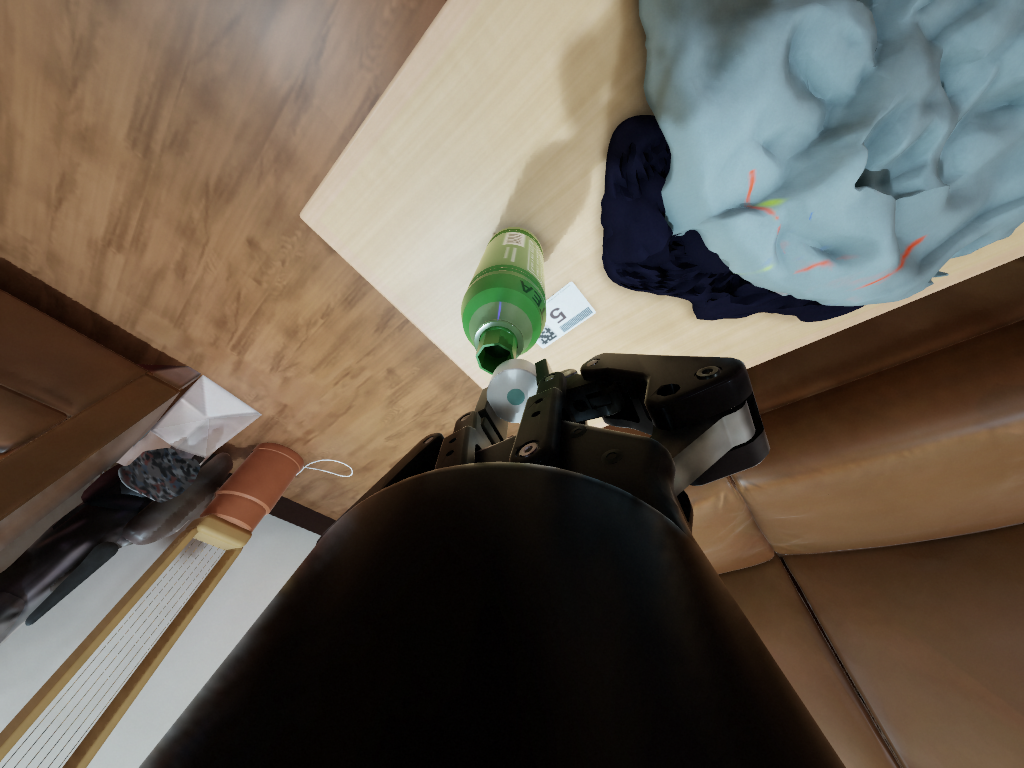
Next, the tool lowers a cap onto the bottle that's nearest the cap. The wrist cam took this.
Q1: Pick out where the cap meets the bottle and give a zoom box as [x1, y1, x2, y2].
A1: [450, 300, 590, 440]
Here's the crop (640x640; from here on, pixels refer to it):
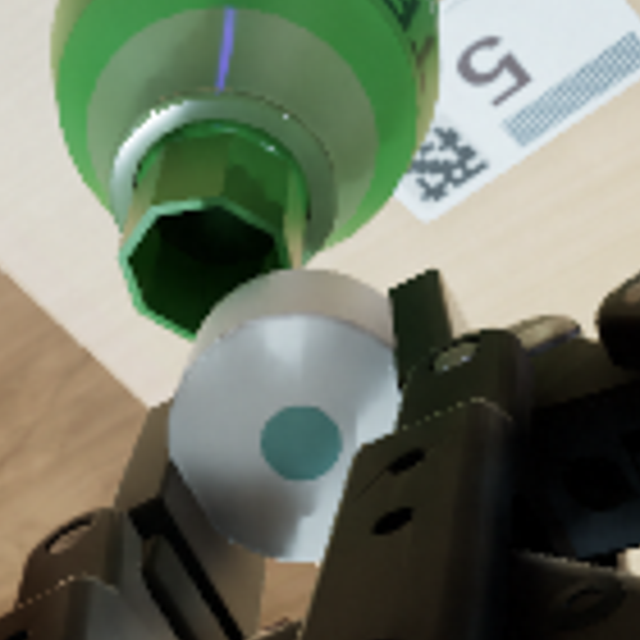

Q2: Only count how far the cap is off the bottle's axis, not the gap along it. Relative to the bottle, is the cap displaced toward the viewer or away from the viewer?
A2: Away from the viewer

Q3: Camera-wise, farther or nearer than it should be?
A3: Farther

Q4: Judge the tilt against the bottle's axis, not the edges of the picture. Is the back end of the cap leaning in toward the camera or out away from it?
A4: toward

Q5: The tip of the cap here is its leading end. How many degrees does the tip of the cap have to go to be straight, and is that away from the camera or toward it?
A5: 20.4°, toward the camera

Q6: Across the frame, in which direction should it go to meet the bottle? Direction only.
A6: left

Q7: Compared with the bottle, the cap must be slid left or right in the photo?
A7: Left

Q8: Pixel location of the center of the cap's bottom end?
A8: [307, 382]

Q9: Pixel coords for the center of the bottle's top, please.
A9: [207, 273]

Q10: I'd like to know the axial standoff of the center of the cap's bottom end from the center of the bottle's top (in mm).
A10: 18.0

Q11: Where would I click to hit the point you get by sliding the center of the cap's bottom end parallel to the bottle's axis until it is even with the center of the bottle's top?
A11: [313, 297]
